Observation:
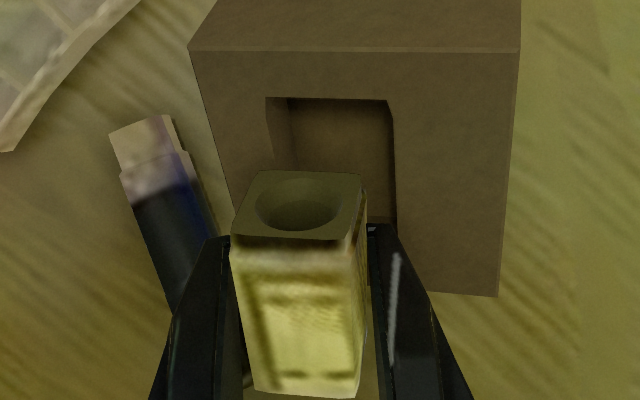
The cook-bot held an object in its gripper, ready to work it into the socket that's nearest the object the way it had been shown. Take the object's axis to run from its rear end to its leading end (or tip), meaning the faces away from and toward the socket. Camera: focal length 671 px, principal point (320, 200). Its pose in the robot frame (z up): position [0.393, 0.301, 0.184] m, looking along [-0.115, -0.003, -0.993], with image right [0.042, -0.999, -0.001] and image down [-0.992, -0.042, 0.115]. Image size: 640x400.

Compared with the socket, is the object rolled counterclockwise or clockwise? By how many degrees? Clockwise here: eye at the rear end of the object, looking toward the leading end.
Clockwise, 2 degrees
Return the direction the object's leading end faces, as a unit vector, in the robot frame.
[0.51, -0.14, -0.85]
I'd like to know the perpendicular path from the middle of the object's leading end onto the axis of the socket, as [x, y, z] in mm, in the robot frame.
[8.4, -1.9, 7.1]
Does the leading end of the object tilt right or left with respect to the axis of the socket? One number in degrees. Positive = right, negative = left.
-2
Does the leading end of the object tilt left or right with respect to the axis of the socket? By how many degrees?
Left, 2 degrees
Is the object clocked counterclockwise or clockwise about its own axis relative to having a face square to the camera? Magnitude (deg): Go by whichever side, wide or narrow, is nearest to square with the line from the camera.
Counterclockwise, 14 degrees
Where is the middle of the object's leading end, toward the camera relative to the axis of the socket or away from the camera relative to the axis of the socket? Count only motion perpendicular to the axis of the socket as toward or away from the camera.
Away
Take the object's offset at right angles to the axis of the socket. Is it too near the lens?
No
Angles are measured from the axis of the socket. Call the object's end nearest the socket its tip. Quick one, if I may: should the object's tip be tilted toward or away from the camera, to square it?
Toward
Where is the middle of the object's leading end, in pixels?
(316, 250)
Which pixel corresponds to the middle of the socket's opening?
(337, 185)
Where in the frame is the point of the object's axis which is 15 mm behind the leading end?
(303, 302)
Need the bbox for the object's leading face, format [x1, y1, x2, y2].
[255, 167, 370, 321]
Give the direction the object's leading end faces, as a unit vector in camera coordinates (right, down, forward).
[0.16, -0.60, 0.79]
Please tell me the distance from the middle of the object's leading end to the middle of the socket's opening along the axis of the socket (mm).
8.7 mm
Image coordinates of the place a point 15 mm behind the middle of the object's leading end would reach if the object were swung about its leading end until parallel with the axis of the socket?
(299, 308)
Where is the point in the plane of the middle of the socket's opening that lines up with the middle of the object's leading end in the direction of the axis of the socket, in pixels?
(325, 220)
